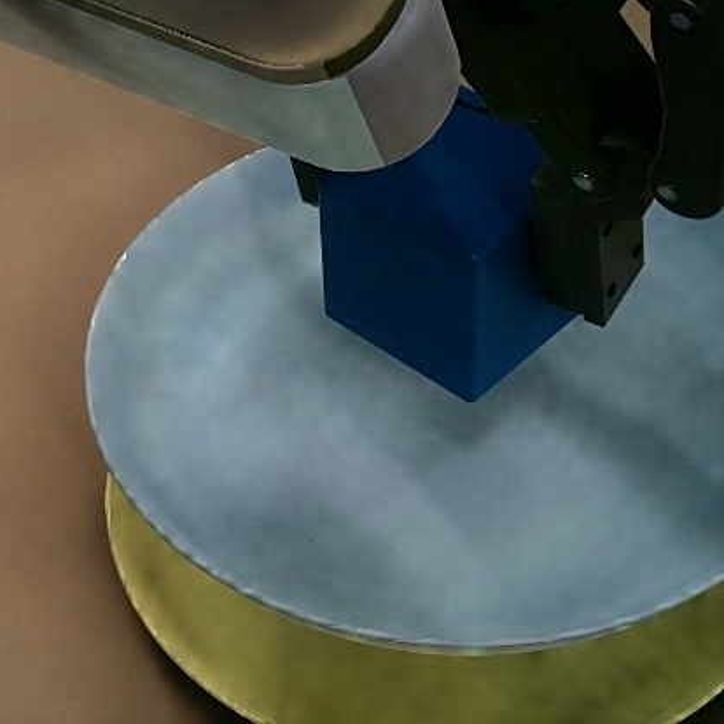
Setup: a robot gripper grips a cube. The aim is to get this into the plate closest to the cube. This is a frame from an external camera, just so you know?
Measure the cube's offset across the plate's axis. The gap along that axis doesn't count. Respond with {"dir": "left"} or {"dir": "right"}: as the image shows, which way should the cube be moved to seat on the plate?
{"dir": "left"}
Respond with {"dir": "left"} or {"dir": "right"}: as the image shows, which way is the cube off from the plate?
{"dir": "right"}
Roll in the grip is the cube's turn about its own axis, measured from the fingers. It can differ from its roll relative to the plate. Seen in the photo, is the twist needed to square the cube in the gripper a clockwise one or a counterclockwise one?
It's a counterclockwise twist.
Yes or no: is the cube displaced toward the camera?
No
